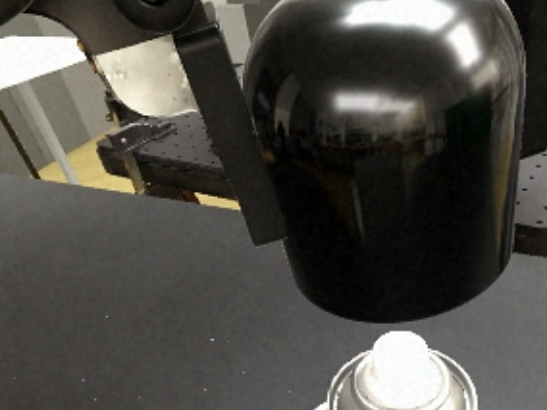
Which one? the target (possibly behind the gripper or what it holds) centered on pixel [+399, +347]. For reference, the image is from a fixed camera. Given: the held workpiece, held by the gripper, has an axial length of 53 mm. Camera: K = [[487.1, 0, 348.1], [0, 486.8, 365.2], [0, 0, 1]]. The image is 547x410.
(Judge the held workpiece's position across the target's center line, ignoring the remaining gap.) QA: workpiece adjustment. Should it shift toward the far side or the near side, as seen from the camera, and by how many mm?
Far side, 3 mm
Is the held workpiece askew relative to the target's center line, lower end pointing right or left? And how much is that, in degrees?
Right, 5 deg
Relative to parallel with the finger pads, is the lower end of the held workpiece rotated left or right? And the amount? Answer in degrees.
0 deg
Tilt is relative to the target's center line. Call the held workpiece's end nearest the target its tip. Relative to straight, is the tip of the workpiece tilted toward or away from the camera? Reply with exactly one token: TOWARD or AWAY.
AWAY
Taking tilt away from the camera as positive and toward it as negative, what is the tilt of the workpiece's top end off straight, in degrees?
-4°
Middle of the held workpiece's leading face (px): (398, 244)
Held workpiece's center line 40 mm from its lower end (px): (374, 62)
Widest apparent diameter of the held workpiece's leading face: 223 px
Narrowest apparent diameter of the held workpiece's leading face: 137 px
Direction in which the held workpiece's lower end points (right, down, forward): [0.18, 0.63, 0.76]
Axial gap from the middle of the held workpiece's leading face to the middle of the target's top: 38 mm
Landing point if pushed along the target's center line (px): (399, 354)
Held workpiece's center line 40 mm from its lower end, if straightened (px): (394, 54)
